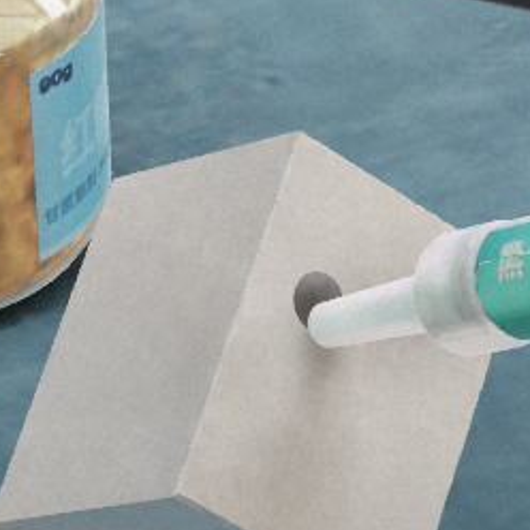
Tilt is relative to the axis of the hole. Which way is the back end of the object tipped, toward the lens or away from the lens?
Toward the lens

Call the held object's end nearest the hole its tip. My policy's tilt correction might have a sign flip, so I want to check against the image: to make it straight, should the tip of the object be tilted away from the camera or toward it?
The tip should be tilted toward the camera.

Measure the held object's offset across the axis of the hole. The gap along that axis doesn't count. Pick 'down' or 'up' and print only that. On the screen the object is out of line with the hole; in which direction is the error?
down
